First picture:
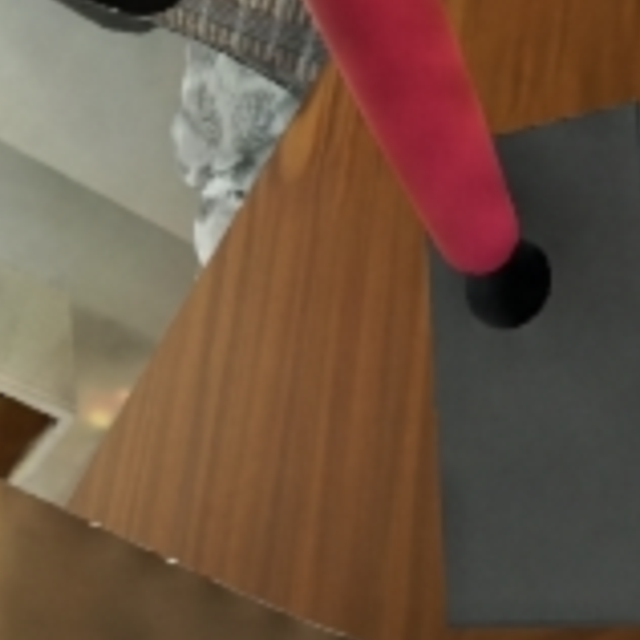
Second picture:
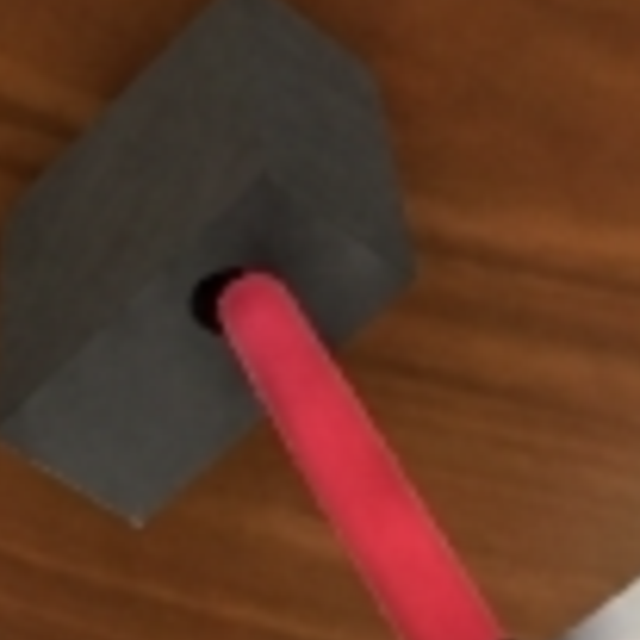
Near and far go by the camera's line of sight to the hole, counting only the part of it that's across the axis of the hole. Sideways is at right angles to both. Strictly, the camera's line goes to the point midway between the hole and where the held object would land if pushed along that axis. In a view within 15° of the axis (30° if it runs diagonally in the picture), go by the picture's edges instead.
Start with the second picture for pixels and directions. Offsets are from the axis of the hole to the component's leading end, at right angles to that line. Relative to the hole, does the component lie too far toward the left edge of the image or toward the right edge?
It lies too far toward the right edge.

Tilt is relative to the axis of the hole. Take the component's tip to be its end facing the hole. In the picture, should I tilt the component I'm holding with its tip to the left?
No

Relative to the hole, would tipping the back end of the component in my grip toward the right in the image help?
No

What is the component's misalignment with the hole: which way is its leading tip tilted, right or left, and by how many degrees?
Left, 18 degrees

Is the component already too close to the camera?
Yes

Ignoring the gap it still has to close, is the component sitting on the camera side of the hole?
Yes

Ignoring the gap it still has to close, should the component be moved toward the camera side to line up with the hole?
No

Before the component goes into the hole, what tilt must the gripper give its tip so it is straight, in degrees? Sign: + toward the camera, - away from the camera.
-6°

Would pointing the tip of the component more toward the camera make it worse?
Yes

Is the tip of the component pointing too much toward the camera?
Yes
